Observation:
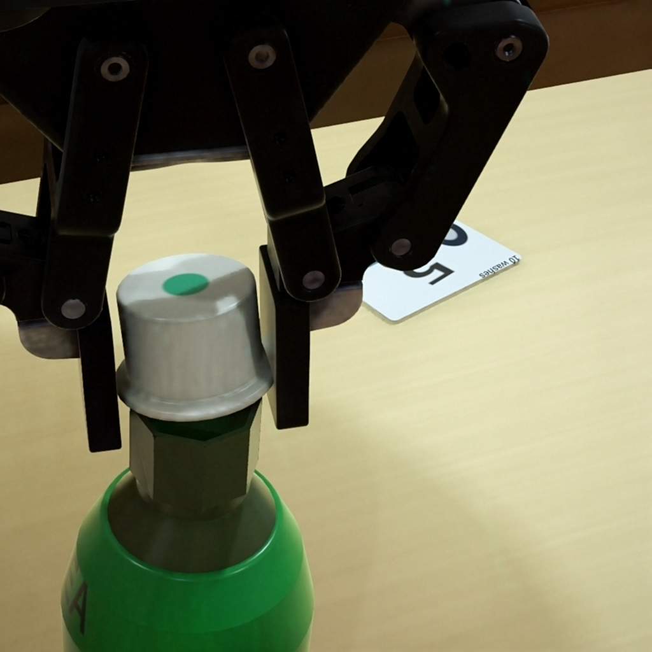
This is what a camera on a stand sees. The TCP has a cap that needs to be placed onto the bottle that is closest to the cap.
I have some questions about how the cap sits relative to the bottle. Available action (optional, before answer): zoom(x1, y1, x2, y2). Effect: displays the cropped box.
zoom(50, 220, 330, 500)
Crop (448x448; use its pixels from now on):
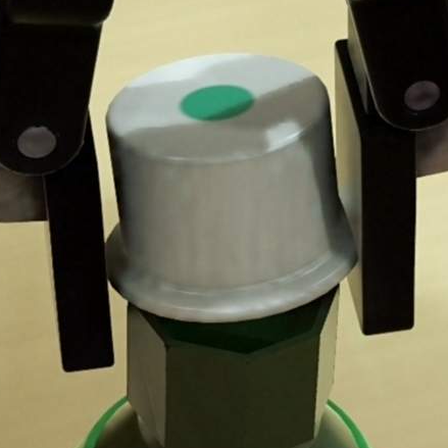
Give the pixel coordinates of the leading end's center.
(234, 252)
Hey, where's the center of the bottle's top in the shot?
(234, 288)
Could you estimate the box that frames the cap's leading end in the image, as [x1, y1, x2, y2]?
[103, 186, 364, 324]
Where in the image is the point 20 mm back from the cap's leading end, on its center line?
(218, 125)
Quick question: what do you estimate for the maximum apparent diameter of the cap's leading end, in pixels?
262 px
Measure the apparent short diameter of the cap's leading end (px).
136 px
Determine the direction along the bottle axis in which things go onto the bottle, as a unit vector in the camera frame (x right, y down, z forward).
[-0.08, 0.78, 0.62]
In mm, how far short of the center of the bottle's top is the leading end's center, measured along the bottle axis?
5 mm
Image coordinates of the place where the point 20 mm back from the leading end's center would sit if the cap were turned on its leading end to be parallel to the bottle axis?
(238, 137)
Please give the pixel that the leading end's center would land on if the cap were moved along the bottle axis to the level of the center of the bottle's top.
(233, 278)
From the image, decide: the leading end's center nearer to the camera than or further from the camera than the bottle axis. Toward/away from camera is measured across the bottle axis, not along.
further
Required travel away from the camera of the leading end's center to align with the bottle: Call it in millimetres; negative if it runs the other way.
-2
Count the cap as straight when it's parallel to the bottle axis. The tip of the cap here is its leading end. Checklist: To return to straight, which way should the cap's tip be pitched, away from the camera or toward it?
The tip should be pitched 9.1° away from the camera.
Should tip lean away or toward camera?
away
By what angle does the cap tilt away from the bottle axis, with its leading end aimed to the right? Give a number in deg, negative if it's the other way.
7.8
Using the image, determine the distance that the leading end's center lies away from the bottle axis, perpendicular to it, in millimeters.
2 mm
